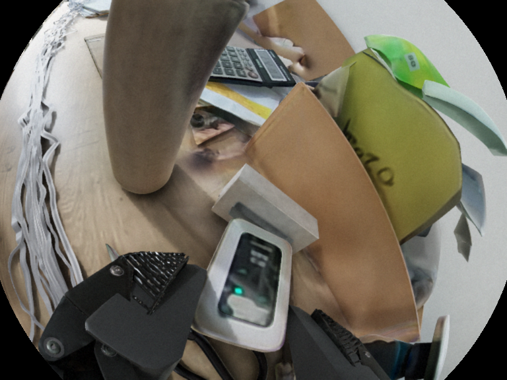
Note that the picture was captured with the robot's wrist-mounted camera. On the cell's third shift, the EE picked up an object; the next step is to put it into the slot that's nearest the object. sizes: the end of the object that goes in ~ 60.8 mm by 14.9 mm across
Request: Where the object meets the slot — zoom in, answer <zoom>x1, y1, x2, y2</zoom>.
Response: <zoom>140, 140, 380, 380</zoom>
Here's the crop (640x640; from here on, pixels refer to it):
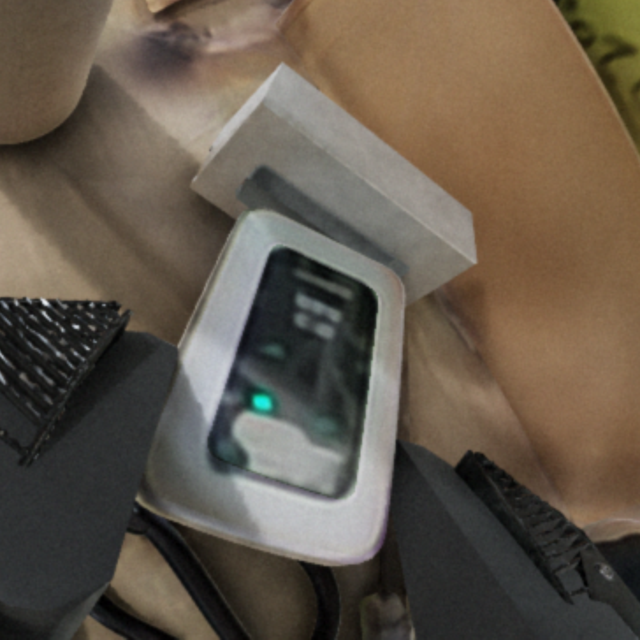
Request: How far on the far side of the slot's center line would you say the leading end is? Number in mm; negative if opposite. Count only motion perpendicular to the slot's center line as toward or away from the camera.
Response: 6.4
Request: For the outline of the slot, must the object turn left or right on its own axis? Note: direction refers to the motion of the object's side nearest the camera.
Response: right
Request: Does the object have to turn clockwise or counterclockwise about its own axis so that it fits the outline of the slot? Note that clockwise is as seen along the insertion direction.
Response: clockwise
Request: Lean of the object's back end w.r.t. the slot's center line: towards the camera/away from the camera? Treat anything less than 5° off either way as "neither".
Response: neither
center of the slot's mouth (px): (324, 234)
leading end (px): (321, 248)
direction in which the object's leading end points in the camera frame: [0.19, -0.53, 0.83]
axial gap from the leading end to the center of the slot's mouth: 0.5 mm
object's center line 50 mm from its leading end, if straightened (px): (292, 377)
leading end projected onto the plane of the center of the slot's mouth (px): (322, 247)
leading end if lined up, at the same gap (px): (324, 235)
